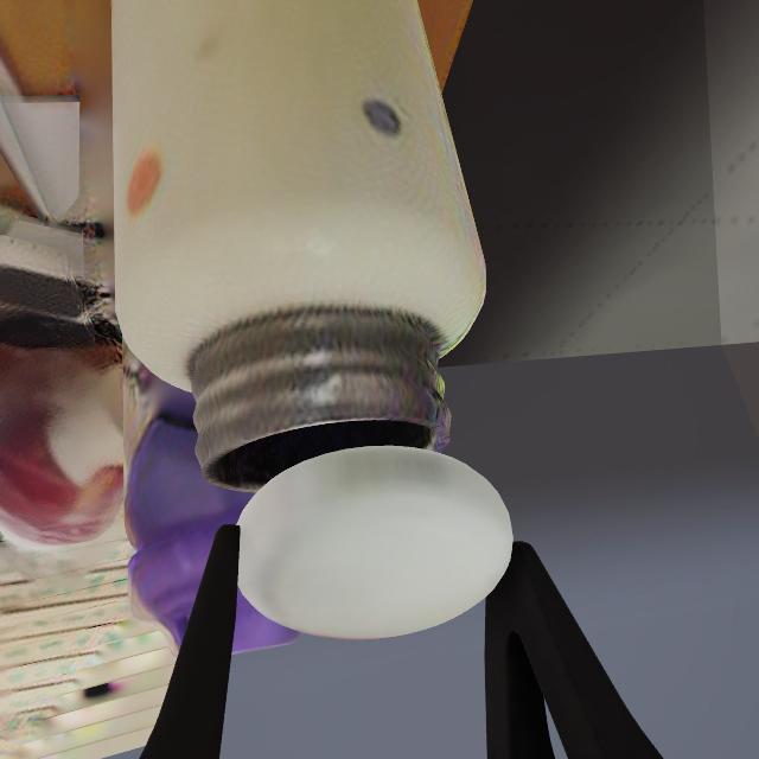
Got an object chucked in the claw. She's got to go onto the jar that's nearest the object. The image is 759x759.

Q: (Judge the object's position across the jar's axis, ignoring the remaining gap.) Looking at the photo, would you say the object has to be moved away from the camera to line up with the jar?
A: No

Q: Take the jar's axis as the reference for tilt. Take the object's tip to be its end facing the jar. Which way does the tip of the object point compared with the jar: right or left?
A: Right

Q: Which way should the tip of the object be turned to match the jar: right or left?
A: Left

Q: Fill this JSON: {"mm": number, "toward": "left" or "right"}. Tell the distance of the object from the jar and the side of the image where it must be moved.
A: {"mm": 6.1, "toward": "left"}

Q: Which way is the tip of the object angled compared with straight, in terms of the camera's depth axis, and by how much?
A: Away from the camera, 22°

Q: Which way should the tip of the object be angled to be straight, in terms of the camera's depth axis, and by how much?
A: Toward the camera, 22°
